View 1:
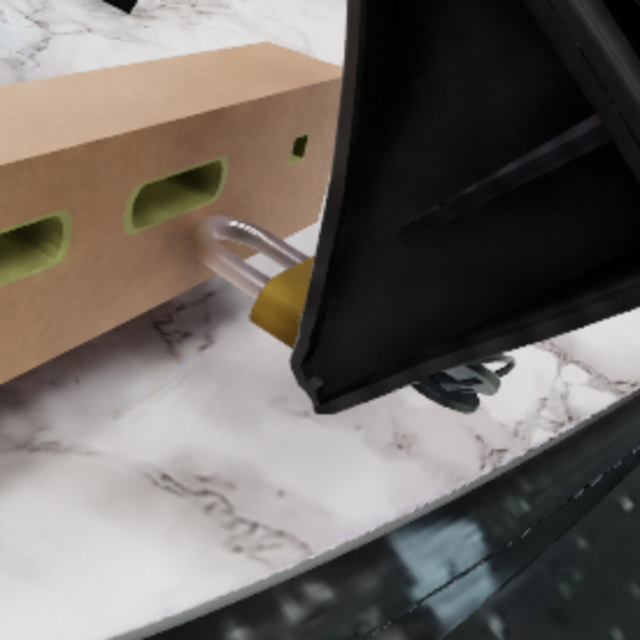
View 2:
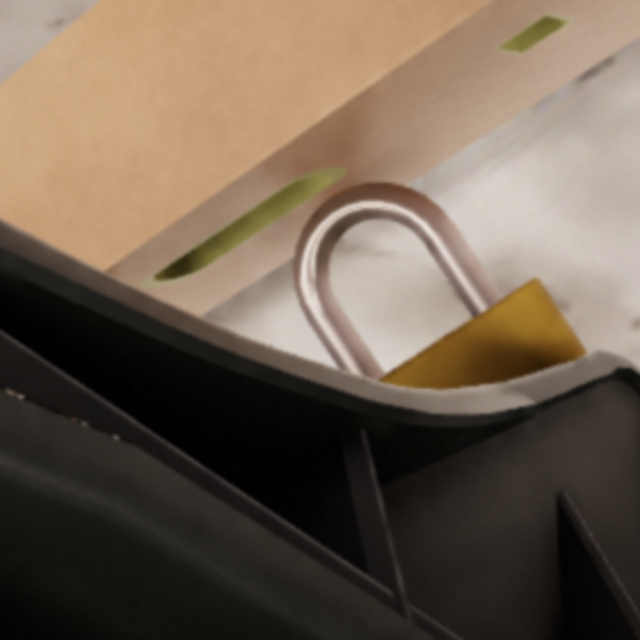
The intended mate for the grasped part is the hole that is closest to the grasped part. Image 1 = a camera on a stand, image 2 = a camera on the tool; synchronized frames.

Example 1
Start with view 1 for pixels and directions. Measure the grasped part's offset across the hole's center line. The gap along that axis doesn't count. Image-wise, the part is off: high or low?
Low
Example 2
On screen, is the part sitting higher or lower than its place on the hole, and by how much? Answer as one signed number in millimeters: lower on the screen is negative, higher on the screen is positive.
-4 mm
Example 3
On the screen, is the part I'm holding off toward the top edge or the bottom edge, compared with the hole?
bottom
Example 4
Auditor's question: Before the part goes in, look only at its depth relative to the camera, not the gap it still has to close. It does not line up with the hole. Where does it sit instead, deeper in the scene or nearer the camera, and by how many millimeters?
Deeper in the scene, 12 mm
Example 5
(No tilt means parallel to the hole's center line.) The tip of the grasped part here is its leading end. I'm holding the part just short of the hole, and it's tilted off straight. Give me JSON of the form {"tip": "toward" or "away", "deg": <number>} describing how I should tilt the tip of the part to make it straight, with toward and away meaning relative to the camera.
{"tip": "away", "deg": 8}
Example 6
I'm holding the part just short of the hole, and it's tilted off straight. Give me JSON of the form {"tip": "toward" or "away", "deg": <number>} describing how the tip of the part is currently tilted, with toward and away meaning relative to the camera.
{"tip": "toward", "deg": 8}
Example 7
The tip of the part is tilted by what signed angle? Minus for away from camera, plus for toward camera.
+8°
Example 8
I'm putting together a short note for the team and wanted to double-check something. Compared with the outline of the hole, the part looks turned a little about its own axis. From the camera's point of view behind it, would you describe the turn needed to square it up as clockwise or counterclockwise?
Counterclockwise
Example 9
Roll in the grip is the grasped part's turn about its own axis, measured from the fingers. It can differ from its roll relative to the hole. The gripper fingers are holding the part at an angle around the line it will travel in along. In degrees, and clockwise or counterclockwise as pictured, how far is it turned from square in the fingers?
9 degrees, clockwise
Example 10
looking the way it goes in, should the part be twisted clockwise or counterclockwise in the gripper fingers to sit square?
counterclockwise
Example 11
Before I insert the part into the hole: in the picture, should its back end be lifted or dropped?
Lifted
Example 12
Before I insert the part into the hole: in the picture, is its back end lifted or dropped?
Dropped
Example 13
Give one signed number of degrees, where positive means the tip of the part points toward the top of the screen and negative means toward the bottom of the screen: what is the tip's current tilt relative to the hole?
7
